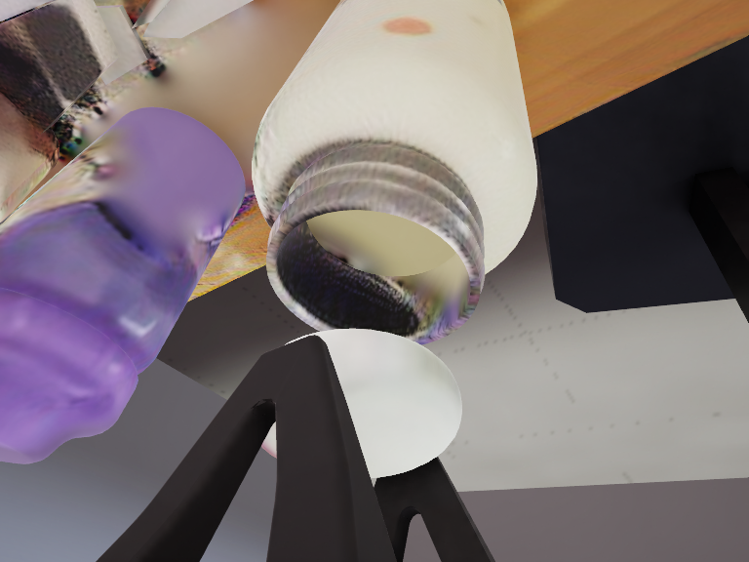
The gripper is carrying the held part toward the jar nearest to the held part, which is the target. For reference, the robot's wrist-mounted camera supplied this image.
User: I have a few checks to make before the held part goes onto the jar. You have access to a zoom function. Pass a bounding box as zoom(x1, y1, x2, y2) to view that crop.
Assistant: zoom(130, 112, 580, 562)
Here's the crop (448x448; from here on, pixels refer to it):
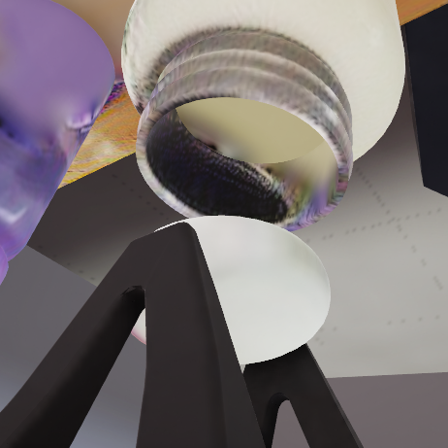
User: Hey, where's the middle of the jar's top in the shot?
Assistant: (239, 175)
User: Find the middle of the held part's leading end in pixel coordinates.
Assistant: (224, 270)
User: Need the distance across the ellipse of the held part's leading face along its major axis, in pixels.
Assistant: 182 px
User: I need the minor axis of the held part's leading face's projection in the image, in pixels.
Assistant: 104 px
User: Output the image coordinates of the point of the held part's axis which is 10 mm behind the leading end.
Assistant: (223, 307)
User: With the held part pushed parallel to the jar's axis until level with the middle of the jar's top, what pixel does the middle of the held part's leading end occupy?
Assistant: (231, 237)
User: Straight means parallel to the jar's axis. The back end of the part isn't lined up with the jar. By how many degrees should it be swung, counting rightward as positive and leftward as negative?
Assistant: -8°
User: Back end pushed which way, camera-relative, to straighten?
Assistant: Away from the camera.
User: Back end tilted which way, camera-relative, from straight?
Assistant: Toward the camera.
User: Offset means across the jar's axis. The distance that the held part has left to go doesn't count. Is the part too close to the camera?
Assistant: No.
